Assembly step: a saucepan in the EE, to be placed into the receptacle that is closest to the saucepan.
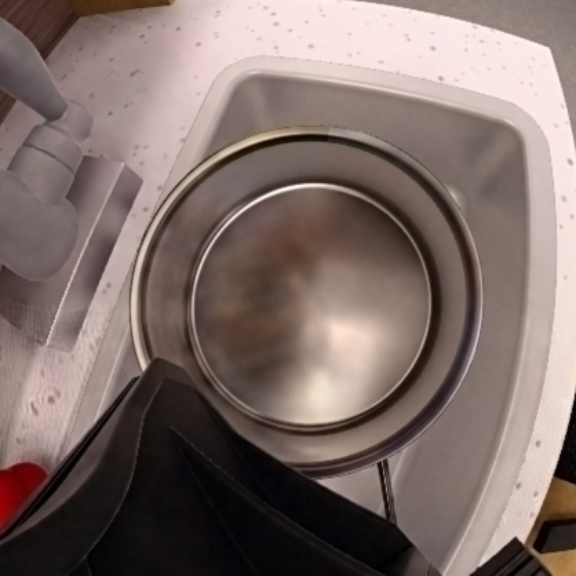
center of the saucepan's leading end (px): x=307, y=303
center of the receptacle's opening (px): x=335, y=325
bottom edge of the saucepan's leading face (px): x=312, y=430
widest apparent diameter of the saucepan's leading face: 251 px
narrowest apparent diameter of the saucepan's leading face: 243 px
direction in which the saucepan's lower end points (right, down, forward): [0.32, 0.30, 0.90]
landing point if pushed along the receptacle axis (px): x=309, y=311

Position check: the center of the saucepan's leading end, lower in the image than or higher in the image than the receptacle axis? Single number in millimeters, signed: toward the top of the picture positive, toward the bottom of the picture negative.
6.0

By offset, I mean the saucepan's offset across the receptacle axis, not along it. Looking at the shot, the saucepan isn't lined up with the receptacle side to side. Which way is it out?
Left

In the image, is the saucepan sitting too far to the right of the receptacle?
No

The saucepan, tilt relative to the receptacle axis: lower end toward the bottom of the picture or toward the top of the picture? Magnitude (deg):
4.4° up
